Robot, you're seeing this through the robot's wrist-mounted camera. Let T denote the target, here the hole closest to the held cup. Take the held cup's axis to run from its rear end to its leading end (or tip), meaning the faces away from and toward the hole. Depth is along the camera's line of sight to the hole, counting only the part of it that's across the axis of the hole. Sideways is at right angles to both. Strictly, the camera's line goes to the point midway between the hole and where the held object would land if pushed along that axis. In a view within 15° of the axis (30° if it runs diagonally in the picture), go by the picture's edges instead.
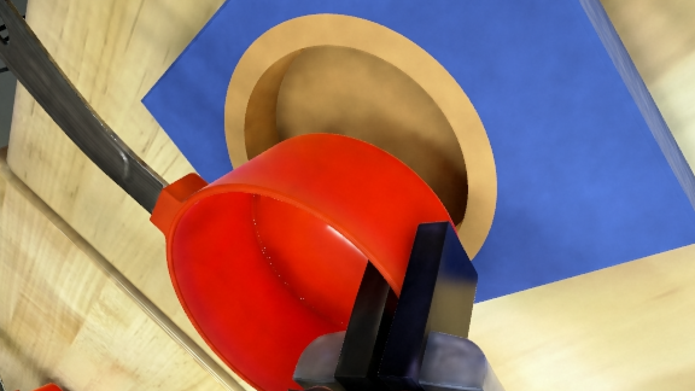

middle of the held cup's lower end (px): (350, 242)
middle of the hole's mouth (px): (346, 172)
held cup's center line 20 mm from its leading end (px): (315, 282)
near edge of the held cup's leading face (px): (421, 174)
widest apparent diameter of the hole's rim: 254 px
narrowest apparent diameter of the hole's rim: 194 px
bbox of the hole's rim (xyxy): [244, 45, 467, 273]
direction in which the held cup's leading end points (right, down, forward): [0.43, -0.49, 0.76]
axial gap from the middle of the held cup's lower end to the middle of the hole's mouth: 8.4 mm
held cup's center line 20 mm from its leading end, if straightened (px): (315, 283)
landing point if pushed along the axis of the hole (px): (363, 227)
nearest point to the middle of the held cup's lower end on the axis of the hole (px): (332, 185)

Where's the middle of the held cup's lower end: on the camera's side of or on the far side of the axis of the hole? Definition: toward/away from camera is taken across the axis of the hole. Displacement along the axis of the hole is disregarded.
far side

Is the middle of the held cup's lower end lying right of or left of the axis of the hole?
right

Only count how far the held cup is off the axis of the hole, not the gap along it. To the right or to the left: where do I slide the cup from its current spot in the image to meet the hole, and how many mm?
To the left, 14.9 mm
